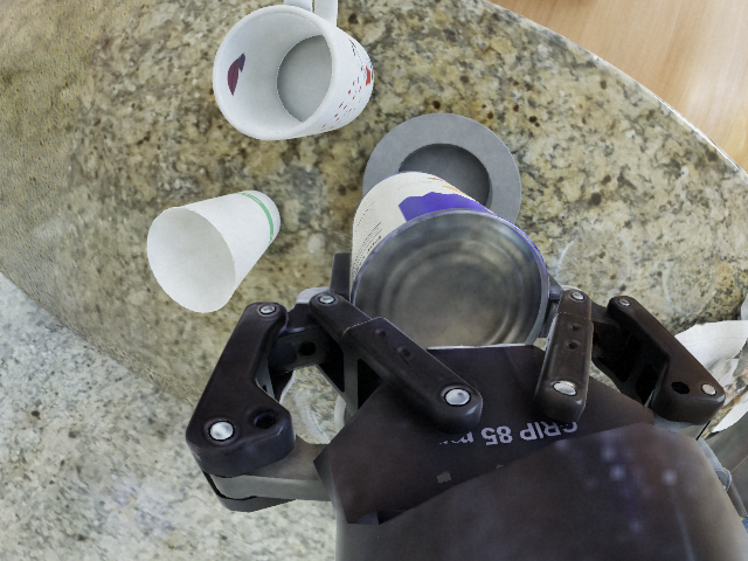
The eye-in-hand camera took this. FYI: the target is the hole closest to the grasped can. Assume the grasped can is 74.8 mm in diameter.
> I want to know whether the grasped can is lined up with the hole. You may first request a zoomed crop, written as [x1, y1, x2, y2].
[220, 110, 550, 440]
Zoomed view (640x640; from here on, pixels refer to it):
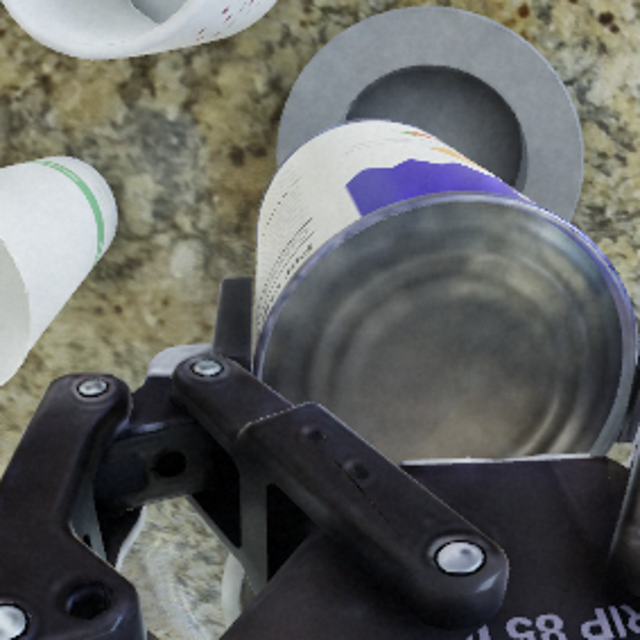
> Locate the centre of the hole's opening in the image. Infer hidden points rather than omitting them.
(429,163)
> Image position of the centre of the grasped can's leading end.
(372,233)
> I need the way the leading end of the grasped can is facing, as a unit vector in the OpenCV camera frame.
[-0.04, -0.39, 0.92]
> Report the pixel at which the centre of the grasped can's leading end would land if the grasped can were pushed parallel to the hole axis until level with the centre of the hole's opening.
(388,183)
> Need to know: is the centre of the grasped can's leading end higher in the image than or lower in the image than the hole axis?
Lower
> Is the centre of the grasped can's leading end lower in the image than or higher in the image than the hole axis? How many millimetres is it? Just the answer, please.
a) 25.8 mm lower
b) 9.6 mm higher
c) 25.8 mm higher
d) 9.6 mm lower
d
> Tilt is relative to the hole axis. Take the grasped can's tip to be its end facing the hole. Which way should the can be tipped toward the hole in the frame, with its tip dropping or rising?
rising
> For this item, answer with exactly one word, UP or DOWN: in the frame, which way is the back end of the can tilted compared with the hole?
UP
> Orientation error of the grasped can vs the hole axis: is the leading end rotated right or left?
Left
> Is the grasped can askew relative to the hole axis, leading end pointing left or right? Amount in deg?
Left, 13°
